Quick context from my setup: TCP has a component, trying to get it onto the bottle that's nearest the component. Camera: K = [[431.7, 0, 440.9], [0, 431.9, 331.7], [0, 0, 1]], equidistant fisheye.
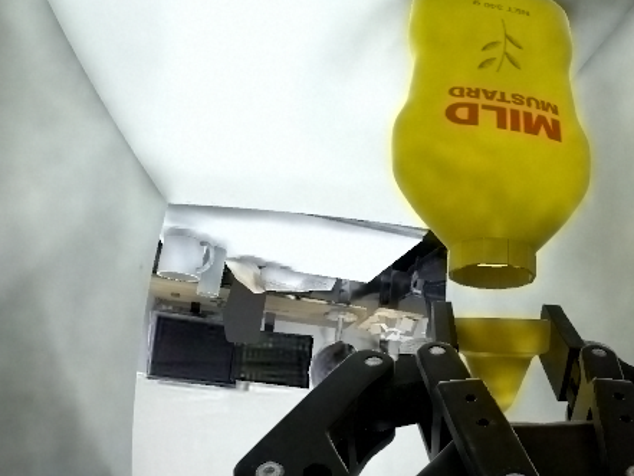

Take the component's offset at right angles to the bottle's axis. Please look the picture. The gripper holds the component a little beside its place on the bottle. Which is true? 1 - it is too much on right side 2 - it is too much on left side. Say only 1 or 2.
1

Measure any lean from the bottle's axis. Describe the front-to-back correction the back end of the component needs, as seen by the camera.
Leaning toward the camera

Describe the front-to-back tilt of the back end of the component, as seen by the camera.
Leaning away from the camera

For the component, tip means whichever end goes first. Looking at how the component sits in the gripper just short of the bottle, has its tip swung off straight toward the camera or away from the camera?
Its tip has swung 11.0° toward the camera.

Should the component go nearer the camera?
Yes

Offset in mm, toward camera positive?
-7.3 mm

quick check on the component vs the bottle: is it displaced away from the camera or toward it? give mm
away from the camera, 7.3 mm
